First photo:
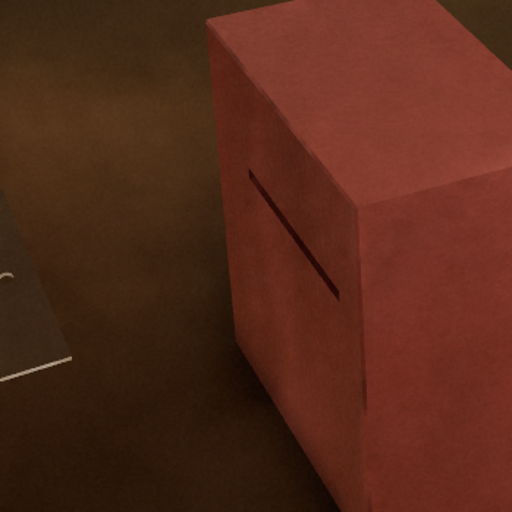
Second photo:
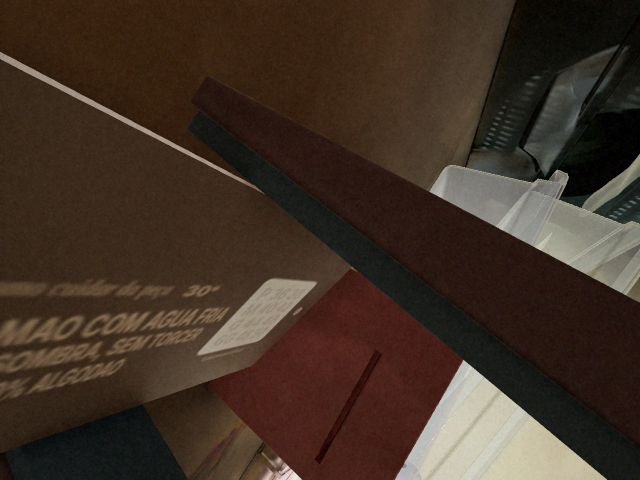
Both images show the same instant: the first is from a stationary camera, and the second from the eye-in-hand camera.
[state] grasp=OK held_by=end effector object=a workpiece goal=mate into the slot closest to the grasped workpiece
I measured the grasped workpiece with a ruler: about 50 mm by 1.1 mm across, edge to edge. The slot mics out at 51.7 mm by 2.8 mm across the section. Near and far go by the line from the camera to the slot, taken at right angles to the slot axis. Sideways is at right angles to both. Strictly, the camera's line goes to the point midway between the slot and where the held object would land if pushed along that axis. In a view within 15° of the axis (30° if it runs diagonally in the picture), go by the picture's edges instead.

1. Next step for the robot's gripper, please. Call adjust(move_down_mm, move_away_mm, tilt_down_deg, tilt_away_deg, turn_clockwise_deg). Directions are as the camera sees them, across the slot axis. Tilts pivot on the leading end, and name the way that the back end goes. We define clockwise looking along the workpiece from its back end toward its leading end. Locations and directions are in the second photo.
adjust(33.1, 23.6, 0, -1, -17)
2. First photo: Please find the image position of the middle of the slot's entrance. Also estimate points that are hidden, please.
[291, 231]
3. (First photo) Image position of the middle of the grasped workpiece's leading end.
[35, 271]
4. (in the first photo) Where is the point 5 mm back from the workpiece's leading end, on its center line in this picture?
[13, 277]
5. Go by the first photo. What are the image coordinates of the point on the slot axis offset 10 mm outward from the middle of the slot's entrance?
[246, 243]
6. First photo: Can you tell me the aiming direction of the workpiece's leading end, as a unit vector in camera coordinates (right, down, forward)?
[0.89, -0.26, 0.38]
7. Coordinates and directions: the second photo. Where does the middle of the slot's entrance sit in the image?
[347, 407]
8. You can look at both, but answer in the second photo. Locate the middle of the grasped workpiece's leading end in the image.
[307, 308]
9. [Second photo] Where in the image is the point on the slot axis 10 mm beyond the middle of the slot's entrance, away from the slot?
[339, 416]
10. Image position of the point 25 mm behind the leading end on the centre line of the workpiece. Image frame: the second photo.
[255, 313]
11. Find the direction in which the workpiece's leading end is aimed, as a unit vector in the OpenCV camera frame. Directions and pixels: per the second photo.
[0.40, 0.15, 0.90]
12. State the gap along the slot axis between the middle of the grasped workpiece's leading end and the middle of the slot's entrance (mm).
46.8 mm
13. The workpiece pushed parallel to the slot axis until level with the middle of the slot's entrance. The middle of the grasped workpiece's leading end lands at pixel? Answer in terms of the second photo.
[353, 304]
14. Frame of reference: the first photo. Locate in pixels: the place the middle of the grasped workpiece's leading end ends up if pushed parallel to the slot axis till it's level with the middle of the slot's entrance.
[238, 218]
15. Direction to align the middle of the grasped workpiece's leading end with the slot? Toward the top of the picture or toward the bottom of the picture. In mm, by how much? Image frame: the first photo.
Down, 5.7 mm
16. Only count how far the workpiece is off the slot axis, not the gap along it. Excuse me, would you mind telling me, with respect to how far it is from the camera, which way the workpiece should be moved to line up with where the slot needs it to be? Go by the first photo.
Nearer the camera
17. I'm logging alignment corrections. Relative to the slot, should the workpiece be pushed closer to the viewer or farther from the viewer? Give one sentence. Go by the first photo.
It should be pushed closer to the viewer.
